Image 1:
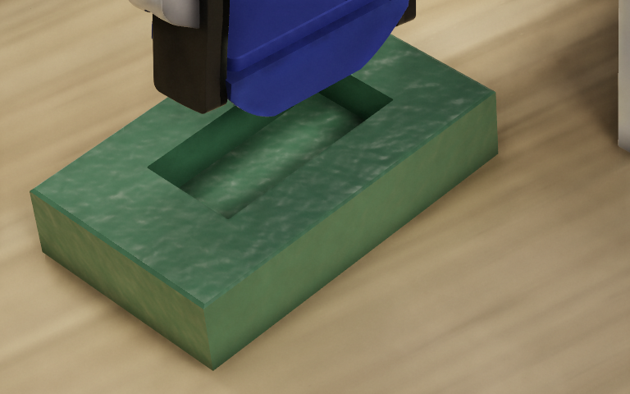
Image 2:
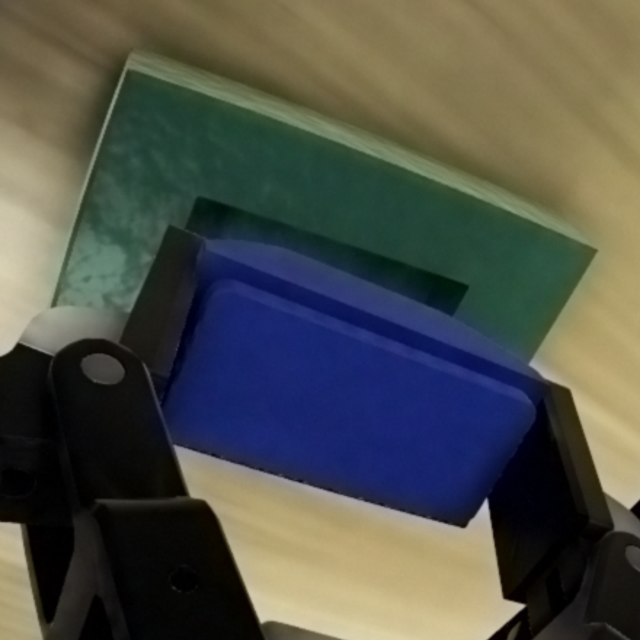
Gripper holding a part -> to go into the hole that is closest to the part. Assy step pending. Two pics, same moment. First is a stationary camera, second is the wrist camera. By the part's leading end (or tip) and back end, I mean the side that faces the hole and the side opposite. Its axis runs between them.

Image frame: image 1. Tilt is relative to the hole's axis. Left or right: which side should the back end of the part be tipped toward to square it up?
Left
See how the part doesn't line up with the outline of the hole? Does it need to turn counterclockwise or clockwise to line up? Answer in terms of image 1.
counterclockwise
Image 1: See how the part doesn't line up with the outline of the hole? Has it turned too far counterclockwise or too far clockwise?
clockwise
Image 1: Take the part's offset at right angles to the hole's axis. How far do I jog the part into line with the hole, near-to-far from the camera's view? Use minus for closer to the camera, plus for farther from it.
+0.6 mm
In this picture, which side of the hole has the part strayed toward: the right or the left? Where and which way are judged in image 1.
It has strayed toward the right.
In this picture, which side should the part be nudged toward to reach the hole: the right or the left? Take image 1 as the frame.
It should be nudged toward the left.
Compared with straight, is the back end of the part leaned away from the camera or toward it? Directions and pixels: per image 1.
Toward the camera
